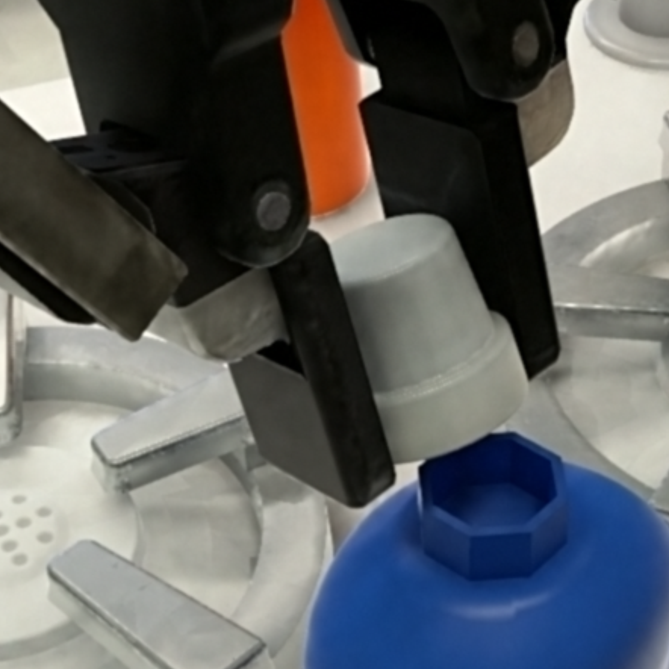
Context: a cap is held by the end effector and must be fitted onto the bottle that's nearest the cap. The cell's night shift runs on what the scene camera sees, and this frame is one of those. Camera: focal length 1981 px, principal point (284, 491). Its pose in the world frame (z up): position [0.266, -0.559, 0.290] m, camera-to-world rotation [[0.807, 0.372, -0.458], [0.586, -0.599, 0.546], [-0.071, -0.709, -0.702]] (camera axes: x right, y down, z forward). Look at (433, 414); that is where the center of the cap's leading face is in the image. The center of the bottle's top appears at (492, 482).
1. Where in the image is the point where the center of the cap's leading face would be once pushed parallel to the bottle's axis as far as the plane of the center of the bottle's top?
(434, 459)
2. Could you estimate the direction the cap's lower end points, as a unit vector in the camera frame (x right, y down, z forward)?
[0.33, 0.84, 0.42]
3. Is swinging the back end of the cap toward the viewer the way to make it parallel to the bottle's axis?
Yes
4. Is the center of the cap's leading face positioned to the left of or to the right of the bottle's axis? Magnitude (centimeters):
0.7 cm left
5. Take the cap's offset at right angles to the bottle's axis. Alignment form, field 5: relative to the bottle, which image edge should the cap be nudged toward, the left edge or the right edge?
Right edge
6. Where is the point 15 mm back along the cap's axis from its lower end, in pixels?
(397, 309)
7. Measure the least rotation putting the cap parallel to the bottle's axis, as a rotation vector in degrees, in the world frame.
[5, 23, 0]
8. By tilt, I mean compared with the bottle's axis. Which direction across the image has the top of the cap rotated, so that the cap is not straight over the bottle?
Left
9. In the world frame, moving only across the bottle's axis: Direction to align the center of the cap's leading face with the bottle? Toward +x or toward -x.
+x
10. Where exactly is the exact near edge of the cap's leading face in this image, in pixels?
(424, 461)
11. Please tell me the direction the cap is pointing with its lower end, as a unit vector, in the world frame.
[0.39, -0.08, -0.92]
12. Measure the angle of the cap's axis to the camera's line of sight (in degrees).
66
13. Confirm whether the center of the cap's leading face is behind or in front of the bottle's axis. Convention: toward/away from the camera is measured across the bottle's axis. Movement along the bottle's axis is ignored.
Behind
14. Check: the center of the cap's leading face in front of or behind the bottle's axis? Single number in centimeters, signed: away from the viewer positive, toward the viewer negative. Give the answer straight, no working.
0.4
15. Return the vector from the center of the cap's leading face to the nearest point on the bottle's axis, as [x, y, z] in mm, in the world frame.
[8.5, 0.2, 0.0]
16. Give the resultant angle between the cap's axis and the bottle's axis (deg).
23
